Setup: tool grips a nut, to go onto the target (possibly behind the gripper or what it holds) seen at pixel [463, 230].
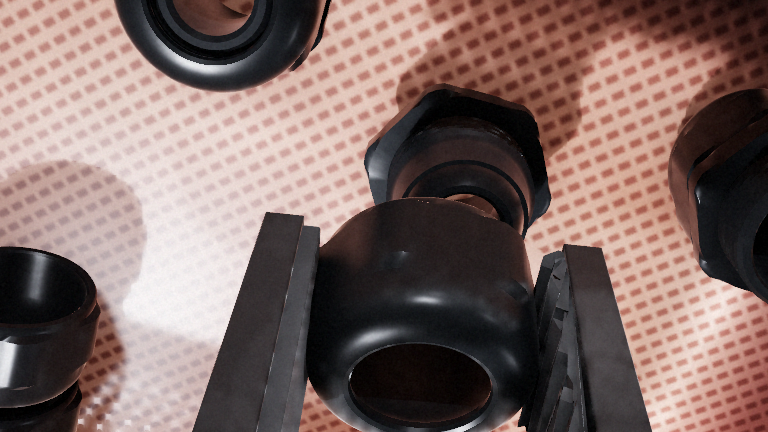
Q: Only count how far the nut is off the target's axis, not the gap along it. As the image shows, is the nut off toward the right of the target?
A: No

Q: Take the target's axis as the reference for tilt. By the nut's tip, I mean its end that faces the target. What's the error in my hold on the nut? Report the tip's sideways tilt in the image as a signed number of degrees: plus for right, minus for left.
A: 3°

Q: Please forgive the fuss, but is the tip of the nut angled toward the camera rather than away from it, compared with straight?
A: Yes

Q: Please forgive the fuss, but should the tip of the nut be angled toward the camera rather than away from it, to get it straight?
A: No

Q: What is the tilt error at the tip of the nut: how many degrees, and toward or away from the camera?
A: 16° toward the camera
